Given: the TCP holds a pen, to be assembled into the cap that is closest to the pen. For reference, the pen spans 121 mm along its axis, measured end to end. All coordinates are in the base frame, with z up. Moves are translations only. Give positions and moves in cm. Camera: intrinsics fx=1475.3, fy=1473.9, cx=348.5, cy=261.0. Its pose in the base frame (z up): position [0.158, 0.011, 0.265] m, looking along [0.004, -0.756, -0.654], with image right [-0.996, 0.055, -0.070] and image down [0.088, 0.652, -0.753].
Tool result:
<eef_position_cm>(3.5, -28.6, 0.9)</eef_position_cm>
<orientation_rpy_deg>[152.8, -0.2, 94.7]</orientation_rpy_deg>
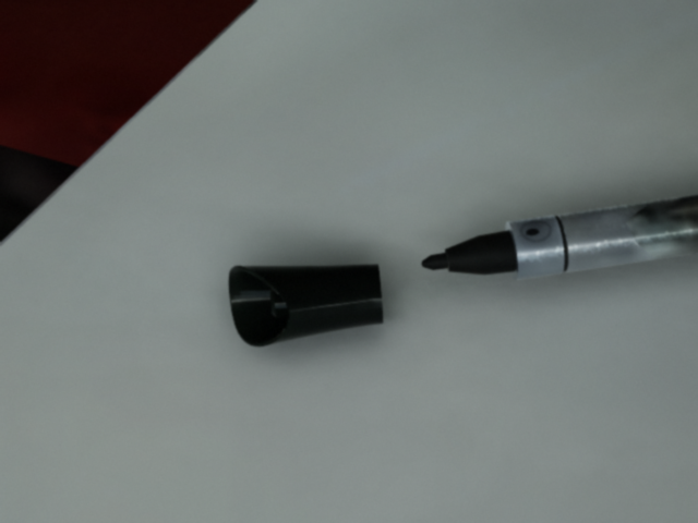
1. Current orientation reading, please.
[152.8, -0.2, 94.7]

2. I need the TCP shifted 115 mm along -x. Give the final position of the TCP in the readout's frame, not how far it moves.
(-8.0, -28.6, 0.9)
